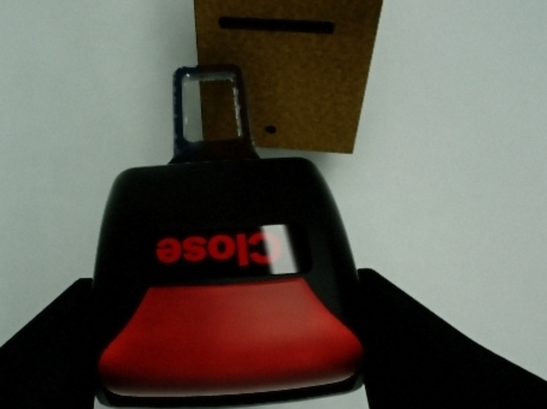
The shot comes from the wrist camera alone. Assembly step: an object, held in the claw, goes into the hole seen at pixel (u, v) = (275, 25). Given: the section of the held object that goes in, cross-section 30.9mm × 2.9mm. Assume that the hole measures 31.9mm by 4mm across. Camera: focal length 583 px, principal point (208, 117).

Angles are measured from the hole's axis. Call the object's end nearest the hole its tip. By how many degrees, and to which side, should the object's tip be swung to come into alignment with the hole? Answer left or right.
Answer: 11 degrees, right
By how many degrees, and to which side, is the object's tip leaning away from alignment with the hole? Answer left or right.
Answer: 11 degrees, left
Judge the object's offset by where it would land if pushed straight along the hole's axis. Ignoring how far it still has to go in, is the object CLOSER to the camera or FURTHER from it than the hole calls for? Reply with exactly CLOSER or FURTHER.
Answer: FURTHER
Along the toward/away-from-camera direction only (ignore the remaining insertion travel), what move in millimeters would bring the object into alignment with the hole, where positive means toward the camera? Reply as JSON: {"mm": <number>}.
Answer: {"mm": 10.3}
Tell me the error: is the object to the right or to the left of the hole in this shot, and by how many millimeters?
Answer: To the left, 16.9 millimeters
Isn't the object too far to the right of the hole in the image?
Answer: No
